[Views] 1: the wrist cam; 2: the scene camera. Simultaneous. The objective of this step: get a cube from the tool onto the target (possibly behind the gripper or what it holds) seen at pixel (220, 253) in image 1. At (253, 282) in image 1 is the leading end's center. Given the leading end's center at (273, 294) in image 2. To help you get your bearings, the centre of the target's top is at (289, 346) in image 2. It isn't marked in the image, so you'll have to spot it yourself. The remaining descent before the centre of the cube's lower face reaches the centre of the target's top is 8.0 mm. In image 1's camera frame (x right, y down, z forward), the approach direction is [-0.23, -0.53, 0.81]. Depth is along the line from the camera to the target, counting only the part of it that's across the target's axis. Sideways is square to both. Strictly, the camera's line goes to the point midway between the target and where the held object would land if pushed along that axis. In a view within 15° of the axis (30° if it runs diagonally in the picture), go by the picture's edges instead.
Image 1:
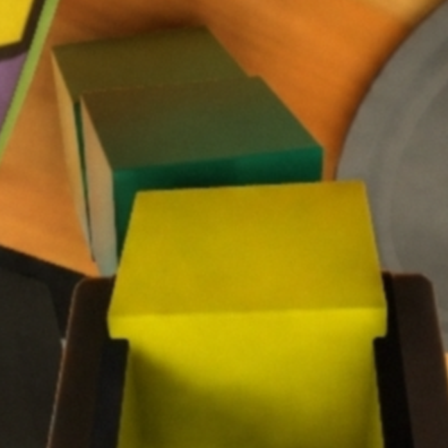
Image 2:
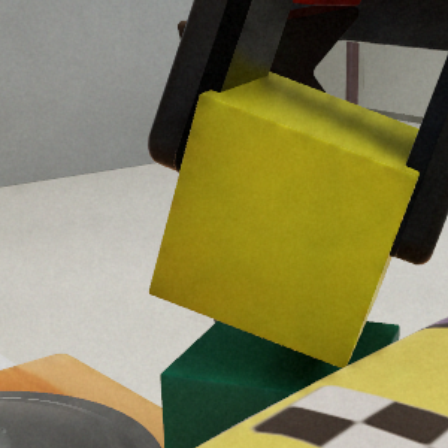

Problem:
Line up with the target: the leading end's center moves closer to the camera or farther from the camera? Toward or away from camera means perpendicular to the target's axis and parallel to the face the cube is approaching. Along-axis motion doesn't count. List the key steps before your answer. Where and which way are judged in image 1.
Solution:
Image 1: leading end at (253, 282), target at (220, 253)
Image 2: leading end at (273, 294), target at (289, 346)
Let g be the gap along the axis, d the offset away from image 1's camera, and s the offset to the right in image 1
s ≈ 2.1 mm
In image 1 it looks 5.6 mm out along the axis: 0.56 g + 0.83 d - 0.01 s = 5.6
In image 2 it looks 7.8 mm out along the axis: 0.92 g + 0.39 d - 0.05 s = 7.8
Solving: g = 8.0 mm, d = 1.4 mm
Answer: closer
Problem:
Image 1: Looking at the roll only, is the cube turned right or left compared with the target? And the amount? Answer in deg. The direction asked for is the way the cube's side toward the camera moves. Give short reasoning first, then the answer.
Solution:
Across its leading end, its midline runs from (148, 286) to (362, 278)
Matched to the target, that would run from (147, 279) to (361, 285)
So it's rolled about 4° left
Answer: left, 4 deg
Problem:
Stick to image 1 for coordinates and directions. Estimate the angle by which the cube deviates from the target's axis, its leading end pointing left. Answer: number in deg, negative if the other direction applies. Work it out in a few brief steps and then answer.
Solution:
Leading end at (253, 282)
20 mm back along its center line: (252, 374)
If it were straight, that would be at (303, 369)
The difference has a component of 46.9 px left
At about 8.47 px/mm, that's 46.9 / 8.47 = 5.5 mm
Its rear end leans asin(5.5 / 20) = 16° that way, so its leading end points right
Answer: -16
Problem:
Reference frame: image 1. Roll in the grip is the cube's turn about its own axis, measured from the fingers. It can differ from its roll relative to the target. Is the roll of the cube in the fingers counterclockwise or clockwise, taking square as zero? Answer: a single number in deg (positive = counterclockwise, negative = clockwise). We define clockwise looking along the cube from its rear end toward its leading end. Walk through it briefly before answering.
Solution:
Across its leading end, its midline runs from (148, 286) to (362, 278)
Square in the fingers, that would run from (148, 284) to (362, 280)
So it's rolled about 1° counterclockwise
Answer: 1
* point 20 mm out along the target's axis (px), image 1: (263, 332)
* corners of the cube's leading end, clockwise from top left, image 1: (136, 189), (364, 179), (360, 366), (159, 371)
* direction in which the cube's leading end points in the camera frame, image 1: [0.07, -0.56, 0.83]
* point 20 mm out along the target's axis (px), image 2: (288, 220)
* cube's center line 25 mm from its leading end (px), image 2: (324, 139)
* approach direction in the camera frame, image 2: [-0.04, 0.93, 0.37]
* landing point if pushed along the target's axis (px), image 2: (274, 343)
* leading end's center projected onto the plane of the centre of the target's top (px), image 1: (237, 253)
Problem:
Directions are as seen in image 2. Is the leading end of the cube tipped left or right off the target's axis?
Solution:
left
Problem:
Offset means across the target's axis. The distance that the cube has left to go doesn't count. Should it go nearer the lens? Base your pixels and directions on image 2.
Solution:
Yes
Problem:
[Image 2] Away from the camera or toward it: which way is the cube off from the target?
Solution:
away
